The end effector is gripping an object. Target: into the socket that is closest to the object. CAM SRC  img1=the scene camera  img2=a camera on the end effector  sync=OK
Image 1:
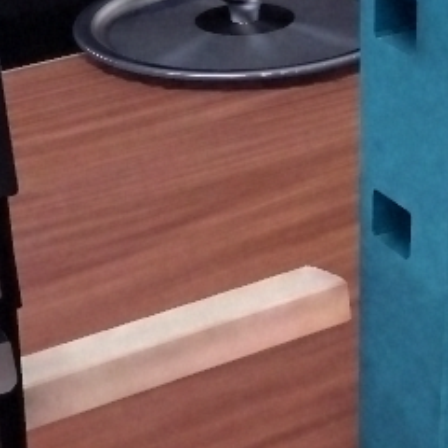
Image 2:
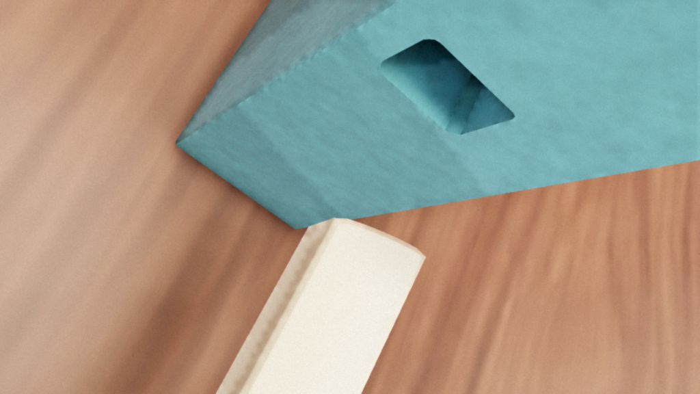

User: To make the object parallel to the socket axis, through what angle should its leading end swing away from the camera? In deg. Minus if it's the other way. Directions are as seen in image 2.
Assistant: 1
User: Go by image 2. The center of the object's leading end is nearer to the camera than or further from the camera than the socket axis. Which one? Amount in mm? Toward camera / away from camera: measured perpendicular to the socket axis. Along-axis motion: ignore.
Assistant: 6.0 mm further
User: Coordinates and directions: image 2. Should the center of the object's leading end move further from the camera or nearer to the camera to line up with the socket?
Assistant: Nearer
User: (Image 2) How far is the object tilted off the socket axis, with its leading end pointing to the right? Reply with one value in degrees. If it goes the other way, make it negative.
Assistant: 0
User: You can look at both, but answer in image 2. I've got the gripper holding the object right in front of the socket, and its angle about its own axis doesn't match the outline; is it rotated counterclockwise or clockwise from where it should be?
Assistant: It's rotated 7° counterclockwise from where it should be.
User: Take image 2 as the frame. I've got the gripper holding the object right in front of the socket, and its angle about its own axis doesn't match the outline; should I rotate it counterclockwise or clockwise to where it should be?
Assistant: Rotate it 7° clockwise.
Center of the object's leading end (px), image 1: (335, 291)
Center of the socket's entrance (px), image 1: (391, 224)
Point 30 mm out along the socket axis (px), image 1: (176, 287)
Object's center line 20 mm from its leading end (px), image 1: (190, 337)
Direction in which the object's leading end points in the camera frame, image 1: [0.88, -0.28, 0.37]
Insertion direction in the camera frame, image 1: [0.88, -0.27, 0.38]
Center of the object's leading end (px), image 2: (372, 231)
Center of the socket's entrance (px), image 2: (443, 91)
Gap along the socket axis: 9.9 mm
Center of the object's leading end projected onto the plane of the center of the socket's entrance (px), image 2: (422, 129)
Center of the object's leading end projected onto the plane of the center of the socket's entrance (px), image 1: (401, 270)
